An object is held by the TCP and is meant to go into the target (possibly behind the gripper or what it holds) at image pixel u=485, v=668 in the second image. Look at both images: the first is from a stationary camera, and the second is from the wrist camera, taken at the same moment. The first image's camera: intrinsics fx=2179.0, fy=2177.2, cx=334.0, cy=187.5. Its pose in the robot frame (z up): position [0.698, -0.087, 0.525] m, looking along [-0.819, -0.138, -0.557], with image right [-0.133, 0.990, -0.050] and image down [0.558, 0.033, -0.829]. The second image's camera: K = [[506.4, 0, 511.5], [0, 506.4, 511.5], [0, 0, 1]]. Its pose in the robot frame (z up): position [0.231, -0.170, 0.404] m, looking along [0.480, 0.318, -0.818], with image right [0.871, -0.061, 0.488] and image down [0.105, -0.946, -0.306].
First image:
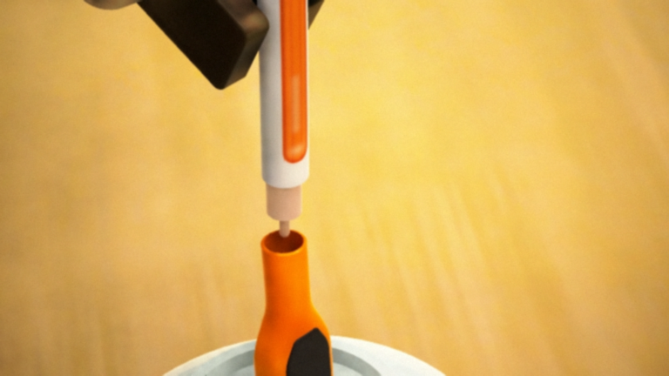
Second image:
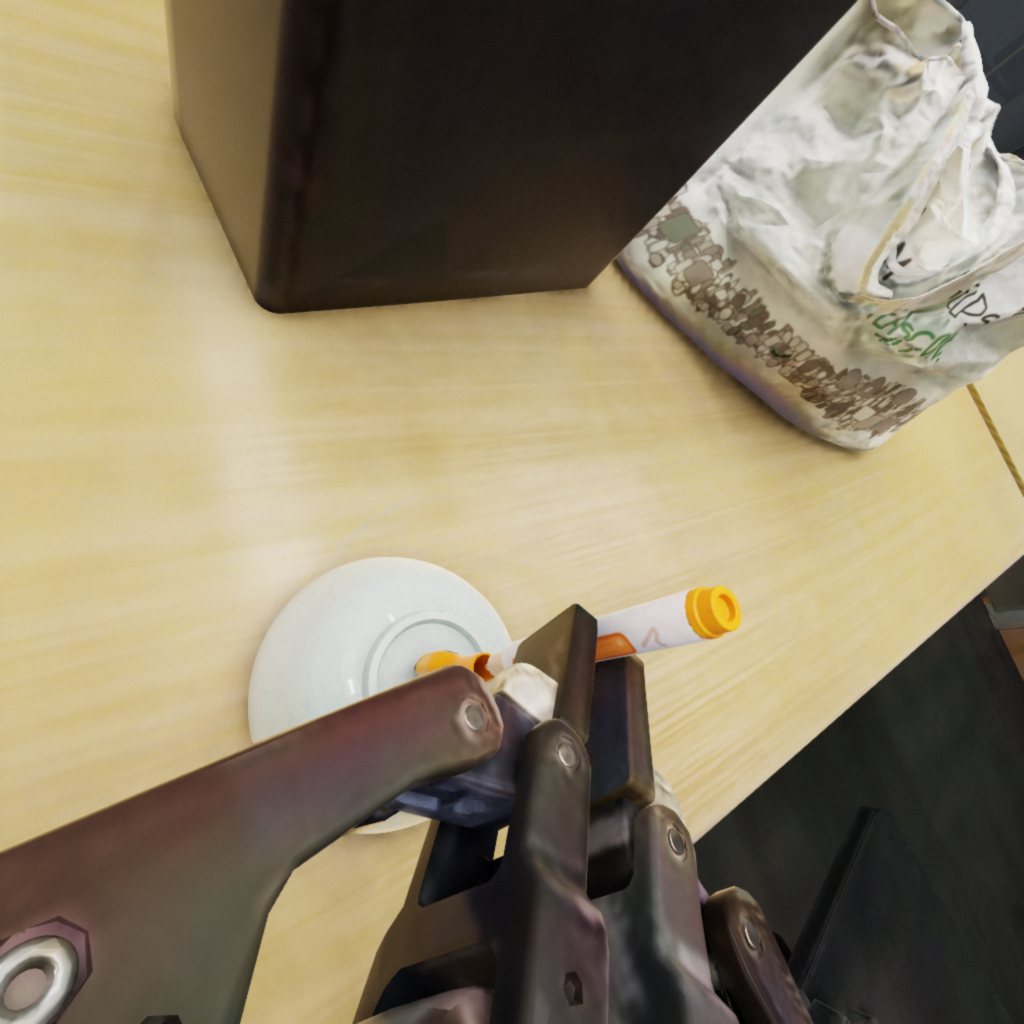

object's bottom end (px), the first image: (284, 236)
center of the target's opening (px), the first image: (283, 241)
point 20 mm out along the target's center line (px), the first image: (278, 166)
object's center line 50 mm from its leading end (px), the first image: (280, 47)
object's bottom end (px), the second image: (486, 667)
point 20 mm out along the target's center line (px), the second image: (515, 664)
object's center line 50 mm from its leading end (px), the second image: (582, 645)
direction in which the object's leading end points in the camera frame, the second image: [-0.53, 0.35, 0.77]
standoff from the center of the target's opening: 1 mm
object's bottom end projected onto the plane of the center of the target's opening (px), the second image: (485, 667)
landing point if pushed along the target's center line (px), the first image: (285, 241)
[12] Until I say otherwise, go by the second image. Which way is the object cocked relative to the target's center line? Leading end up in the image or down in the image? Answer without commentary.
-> down
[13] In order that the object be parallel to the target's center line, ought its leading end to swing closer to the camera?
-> no
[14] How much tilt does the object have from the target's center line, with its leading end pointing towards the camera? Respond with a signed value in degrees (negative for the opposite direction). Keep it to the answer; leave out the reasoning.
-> +3.1
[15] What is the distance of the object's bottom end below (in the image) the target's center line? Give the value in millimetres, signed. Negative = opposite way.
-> 0
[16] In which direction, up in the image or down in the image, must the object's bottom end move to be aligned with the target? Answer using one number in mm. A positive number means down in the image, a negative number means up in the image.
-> 0
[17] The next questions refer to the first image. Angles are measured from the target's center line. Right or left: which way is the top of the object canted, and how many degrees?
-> Right, 2.4 degrees
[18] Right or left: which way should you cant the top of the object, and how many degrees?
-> Left, 2.4 degrees
